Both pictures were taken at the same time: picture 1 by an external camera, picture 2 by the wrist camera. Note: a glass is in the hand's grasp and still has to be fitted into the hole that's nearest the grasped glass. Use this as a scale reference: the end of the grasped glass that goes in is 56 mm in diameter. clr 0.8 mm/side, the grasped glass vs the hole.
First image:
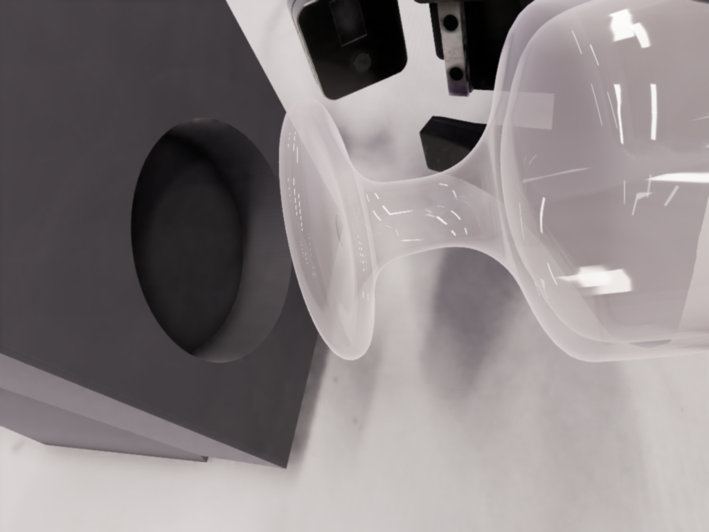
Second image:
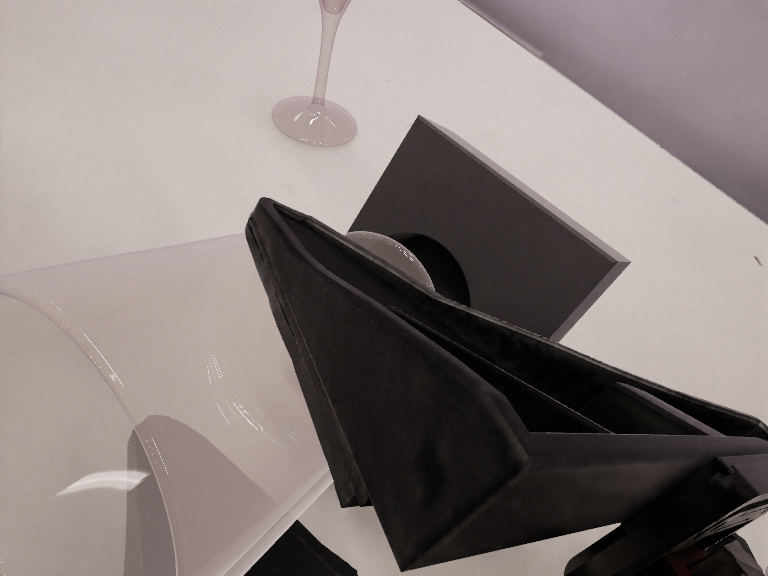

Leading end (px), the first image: [327, 232]
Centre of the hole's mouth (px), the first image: [232, 241]
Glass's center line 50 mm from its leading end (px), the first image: [568, 187]
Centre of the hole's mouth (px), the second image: [404, 303]
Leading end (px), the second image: [368, 307]
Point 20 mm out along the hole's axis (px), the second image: [376, 306]
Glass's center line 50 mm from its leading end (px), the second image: [281, 353]
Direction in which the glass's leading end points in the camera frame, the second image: [0.45, -0.22, 0.87]
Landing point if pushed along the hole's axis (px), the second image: [405, 302]
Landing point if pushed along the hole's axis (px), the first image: [231, 240]
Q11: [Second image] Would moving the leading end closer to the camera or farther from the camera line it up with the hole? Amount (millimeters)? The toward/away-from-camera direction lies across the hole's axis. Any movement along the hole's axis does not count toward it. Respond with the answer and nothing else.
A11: Farther, 0.4 mm
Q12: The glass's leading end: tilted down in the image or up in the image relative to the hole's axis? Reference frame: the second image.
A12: Up
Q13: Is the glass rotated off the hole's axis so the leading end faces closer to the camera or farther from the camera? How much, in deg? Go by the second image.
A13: Farther, 4.8 degrees
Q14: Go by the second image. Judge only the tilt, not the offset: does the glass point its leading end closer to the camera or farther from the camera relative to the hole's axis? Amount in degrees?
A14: Farther, 4.8 degrees
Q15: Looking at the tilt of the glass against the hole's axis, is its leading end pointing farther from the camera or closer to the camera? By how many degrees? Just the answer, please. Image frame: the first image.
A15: Closer, 10.3 degrees
